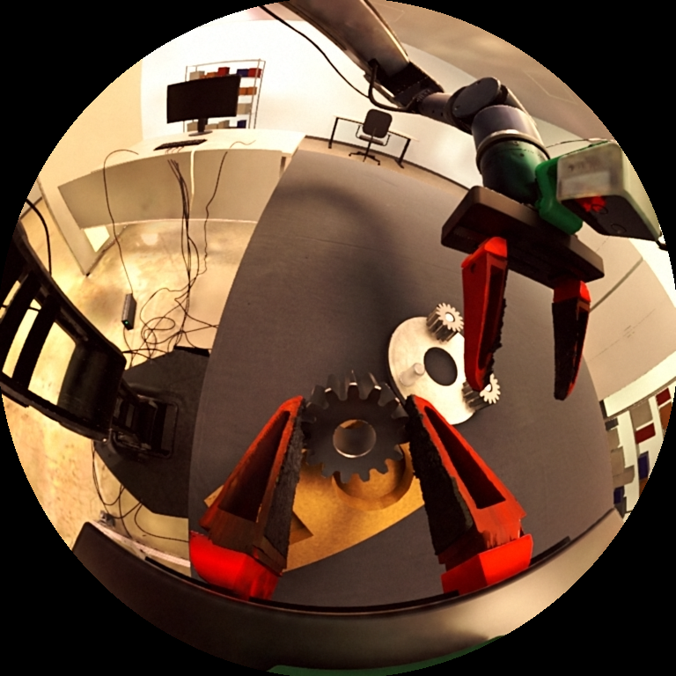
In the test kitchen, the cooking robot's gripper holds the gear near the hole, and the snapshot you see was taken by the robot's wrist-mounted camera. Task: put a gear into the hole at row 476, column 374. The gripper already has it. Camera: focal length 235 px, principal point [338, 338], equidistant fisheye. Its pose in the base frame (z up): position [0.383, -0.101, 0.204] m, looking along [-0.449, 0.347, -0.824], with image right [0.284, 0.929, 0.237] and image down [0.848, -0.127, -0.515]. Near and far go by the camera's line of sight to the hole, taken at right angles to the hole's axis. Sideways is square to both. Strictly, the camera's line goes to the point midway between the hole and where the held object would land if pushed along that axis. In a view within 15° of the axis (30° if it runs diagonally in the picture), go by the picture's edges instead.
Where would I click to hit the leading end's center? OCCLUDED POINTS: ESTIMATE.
[351, 414]
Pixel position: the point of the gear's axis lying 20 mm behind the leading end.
[353, 433]
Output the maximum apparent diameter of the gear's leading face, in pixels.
91 px
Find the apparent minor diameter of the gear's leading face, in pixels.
83 px
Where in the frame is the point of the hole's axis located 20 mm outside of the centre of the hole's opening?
[381, 492]
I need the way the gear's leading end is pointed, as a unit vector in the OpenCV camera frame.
[0.01, -0.06, 1.00]
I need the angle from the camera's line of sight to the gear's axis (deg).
22°
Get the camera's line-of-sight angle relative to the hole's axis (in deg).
24°
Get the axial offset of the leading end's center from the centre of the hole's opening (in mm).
8.5 mm
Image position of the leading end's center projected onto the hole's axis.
[377, 482]
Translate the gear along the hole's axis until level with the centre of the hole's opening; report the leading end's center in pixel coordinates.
[349, 412]
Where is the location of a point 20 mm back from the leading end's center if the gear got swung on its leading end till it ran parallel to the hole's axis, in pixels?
[355, 420]
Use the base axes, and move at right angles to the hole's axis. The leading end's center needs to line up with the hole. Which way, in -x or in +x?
+x
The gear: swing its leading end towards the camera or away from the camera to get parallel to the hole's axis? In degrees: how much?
Away, 13°
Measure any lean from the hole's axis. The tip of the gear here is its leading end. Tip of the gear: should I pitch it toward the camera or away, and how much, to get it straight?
Away, 13°
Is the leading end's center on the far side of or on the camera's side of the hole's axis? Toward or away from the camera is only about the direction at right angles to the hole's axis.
Camera's side
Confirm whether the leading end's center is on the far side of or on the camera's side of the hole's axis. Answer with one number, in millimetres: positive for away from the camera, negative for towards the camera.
-37.1
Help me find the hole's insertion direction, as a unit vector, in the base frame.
[-0.27, 0.29, -0.92]
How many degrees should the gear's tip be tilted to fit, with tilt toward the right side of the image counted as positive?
-8°
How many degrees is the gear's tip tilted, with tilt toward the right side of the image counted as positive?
8°
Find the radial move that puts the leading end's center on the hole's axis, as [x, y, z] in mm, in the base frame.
[35.9, 5.0, -9.0]
